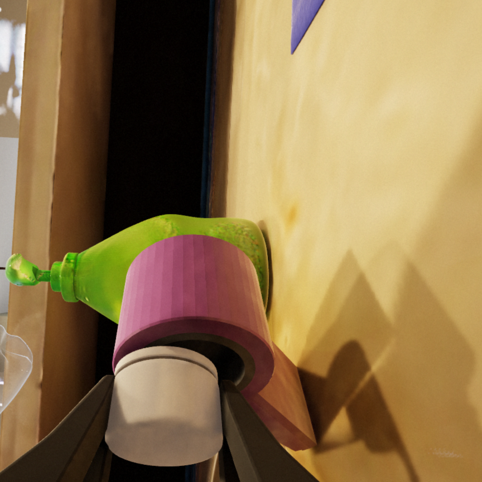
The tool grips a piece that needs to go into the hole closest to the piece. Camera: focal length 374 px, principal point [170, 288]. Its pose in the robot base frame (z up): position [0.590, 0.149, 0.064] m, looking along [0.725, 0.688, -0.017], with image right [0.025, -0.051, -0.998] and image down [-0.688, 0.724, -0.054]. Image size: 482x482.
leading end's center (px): [166, 374]
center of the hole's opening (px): [193, 372]
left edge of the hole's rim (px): [141, 371]
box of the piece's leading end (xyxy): [114, 345, 217, 399]
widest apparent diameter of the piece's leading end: 102 px
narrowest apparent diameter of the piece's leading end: 53 px
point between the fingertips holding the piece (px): [167, 393]
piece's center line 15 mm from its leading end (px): [164, 423]
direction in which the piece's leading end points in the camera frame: [0.02, -0.72, 0.69]
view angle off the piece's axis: 59 deg
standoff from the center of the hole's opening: 2.4 mm
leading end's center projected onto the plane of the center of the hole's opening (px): [166, 368]
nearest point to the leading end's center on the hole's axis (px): [193, 378]
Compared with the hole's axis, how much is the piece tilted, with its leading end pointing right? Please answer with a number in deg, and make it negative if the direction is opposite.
0
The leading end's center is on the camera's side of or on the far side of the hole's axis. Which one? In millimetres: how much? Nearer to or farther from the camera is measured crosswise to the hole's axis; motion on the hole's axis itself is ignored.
camera's side, 2.0 mm
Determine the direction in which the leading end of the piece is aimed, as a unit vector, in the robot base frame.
[1.00, -0.05, 0.01]
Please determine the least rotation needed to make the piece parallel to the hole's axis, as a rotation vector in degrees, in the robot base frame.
[0, 0, 3]
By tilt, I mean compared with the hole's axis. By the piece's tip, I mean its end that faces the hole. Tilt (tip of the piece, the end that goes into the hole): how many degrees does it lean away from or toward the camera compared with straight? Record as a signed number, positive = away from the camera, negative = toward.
-3°
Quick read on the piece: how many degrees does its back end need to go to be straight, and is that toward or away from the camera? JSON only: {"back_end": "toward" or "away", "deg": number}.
{"back_end": "toward", "deg": 3}
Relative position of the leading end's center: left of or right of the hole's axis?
left
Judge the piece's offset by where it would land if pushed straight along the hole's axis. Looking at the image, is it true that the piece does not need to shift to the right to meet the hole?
No
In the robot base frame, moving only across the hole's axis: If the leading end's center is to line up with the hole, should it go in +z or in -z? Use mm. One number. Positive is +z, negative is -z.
-8.3
